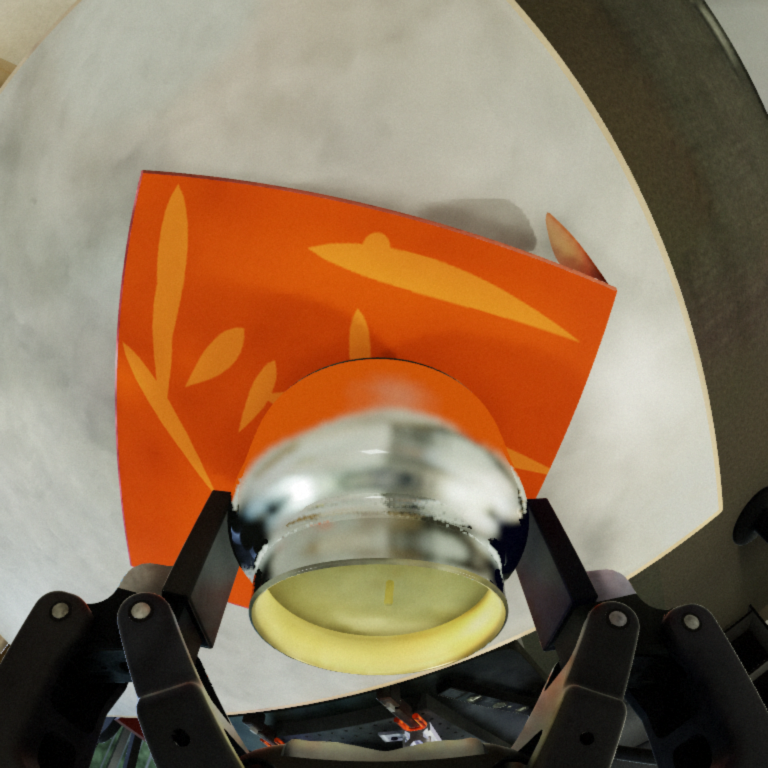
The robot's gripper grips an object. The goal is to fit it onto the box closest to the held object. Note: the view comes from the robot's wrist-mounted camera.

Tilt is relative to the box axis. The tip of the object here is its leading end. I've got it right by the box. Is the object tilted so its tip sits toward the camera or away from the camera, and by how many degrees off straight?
Tip toward the camera, 10°
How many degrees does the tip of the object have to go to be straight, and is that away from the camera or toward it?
10°, away from the camera
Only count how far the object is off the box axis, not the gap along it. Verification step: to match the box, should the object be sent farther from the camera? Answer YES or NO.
YES
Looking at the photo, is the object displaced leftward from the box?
Yes
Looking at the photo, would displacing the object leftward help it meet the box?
No
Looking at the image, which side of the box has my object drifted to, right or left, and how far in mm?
Left, 17 mm
